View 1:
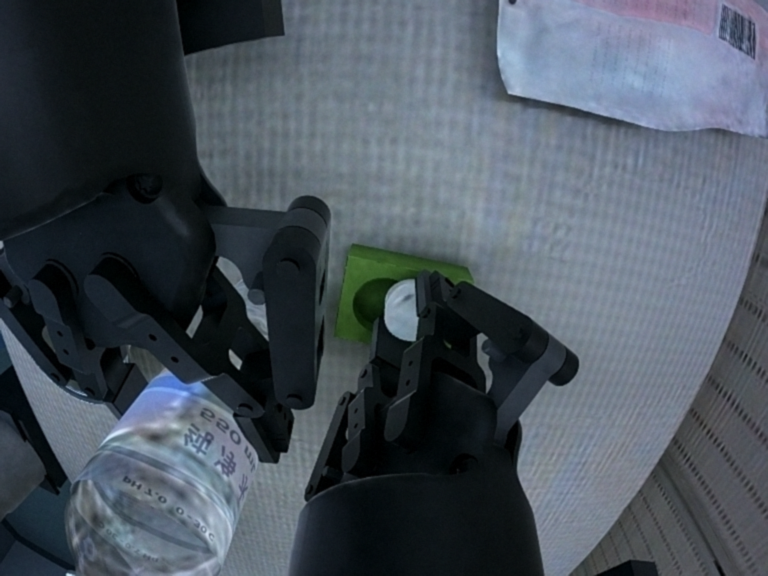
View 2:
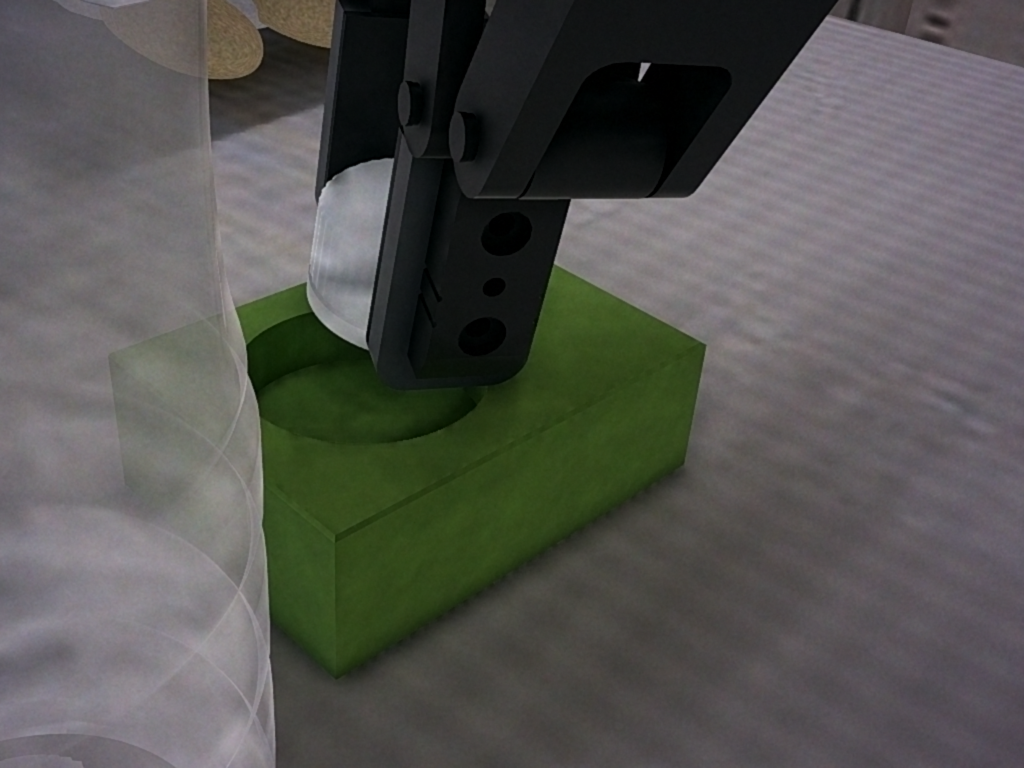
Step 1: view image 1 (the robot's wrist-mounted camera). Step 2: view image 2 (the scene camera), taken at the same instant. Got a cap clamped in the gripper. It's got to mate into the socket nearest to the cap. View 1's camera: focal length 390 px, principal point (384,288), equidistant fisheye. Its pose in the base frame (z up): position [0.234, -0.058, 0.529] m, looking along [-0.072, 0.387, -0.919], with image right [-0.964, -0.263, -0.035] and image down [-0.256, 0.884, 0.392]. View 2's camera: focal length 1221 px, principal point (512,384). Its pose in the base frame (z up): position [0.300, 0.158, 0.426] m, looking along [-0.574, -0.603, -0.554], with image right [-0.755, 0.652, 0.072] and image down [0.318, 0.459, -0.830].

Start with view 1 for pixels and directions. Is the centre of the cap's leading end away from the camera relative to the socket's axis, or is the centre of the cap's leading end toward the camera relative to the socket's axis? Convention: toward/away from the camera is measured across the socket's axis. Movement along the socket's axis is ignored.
Toward
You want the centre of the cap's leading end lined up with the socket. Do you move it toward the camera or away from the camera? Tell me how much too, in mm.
Away, 4 mm
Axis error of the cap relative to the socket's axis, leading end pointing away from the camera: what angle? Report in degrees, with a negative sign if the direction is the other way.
-8
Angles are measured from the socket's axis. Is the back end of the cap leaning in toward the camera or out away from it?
away
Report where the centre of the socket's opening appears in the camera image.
(384,307)
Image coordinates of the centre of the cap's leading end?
(412,302)
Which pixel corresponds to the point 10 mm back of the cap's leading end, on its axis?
(413,313)
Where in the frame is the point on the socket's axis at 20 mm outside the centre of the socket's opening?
(382,323)
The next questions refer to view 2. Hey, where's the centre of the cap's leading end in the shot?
(408,297)
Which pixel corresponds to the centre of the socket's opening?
(363,369)
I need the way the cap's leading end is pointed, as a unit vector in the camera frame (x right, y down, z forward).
[-0.18, 0.77, 0.62]
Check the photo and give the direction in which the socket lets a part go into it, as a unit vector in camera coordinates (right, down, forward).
[-0.07, 0.83, 0.55]
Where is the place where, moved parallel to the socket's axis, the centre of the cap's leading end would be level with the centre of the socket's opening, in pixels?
(408,315)
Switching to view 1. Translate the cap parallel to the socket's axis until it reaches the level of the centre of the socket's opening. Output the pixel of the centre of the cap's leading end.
(412,300)
